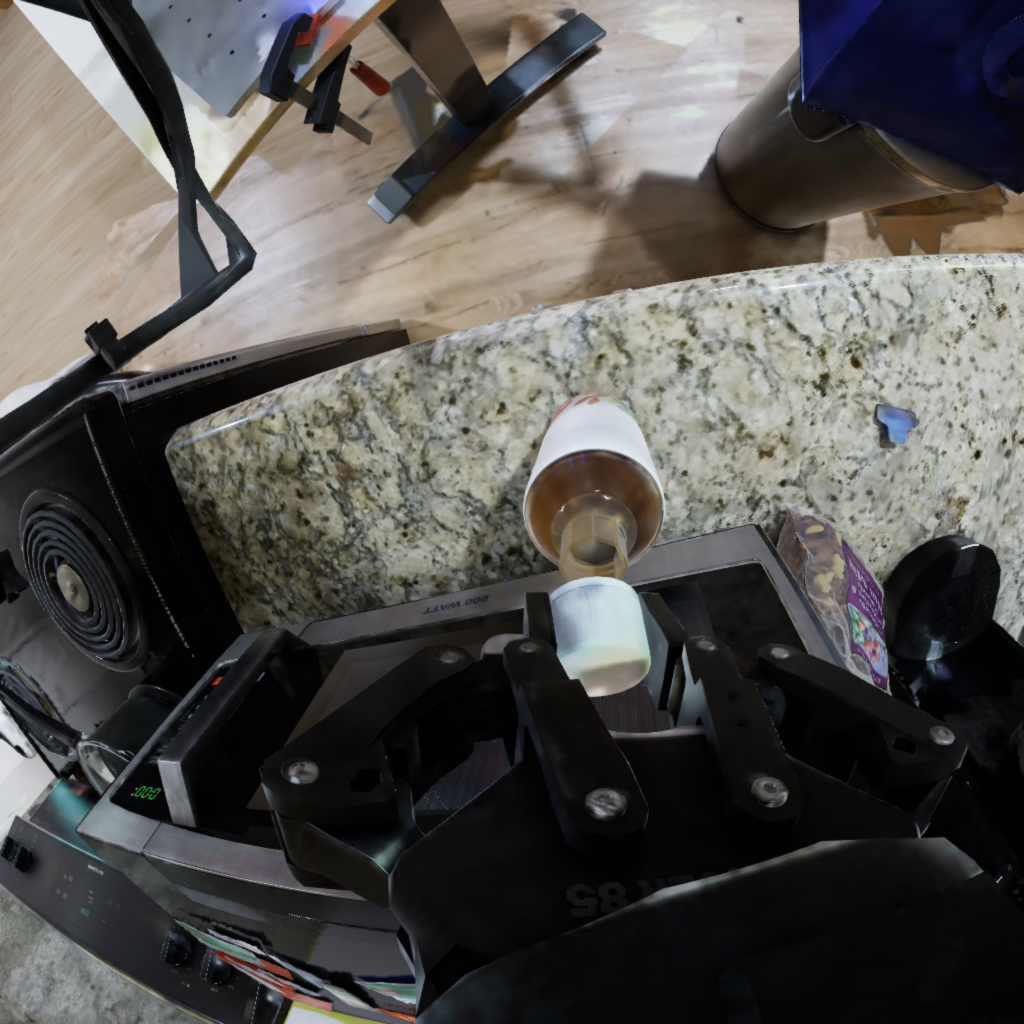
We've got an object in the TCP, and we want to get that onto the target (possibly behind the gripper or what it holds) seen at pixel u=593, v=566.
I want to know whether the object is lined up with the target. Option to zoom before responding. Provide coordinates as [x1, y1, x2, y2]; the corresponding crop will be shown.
[480, 450, 720, 690]
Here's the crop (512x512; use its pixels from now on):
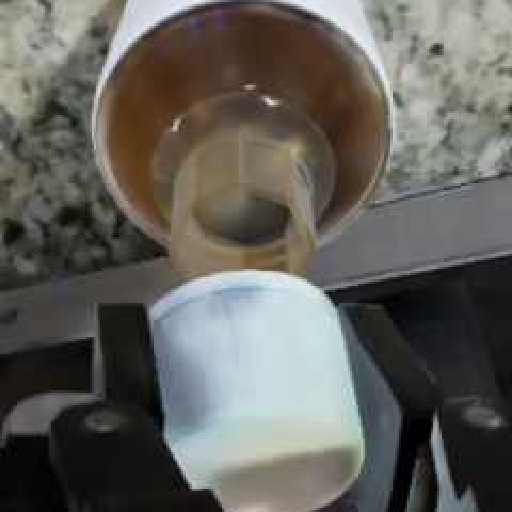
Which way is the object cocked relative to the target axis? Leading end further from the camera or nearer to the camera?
nearer
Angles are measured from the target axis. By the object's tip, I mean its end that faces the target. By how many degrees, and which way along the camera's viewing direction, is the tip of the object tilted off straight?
19° toward the camera
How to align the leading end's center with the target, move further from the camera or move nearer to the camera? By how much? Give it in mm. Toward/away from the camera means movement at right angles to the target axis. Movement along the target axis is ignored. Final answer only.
further, 0.3 mm
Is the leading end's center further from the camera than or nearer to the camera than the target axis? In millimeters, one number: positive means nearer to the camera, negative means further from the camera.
+0.3
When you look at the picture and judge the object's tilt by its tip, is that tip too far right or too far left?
The tip is too far left.
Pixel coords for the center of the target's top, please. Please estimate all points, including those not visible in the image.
[242, 248]
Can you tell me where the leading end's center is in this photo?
[239, 337]
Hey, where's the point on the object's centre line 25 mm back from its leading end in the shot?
[254, 482]
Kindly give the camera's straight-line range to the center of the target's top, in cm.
19.3 cm
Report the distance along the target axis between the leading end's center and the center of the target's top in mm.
27.9 mm
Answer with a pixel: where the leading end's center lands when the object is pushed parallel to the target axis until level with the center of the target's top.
[239, 247]
